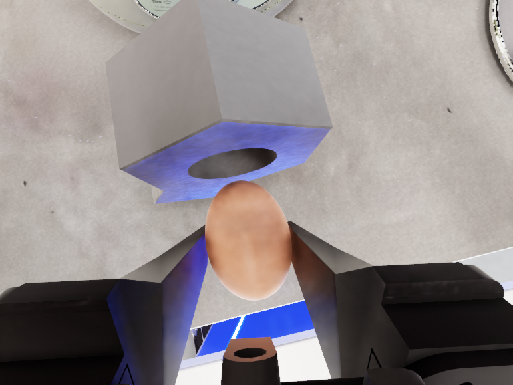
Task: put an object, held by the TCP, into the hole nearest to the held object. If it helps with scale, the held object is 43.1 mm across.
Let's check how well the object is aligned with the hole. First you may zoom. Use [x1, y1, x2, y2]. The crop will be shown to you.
[60, 60, 360, 360]
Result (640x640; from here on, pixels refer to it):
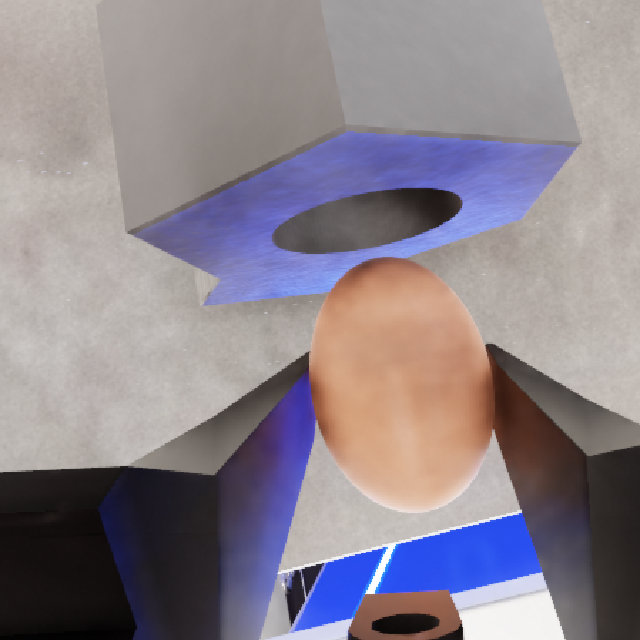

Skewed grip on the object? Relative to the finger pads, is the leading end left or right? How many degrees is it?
Left, 10°
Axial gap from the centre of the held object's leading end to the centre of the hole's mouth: 10.3 mm

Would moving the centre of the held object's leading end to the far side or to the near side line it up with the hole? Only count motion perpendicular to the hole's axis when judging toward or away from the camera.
Far side

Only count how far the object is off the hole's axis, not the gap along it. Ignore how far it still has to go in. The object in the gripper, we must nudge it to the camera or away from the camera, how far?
Away from the camera, 7.3 mm.
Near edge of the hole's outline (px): (362, 193)

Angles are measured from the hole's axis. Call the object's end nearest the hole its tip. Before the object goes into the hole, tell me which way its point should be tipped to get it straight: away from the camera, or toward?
Away
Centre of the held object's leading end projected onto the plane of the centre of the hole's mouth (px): (366, 217)
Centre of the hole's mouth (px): (369, 225)
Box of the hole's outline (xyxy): [271, 187, 462, 253]
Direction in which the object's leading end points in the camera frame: [-0.21, -0.98, -0.03]
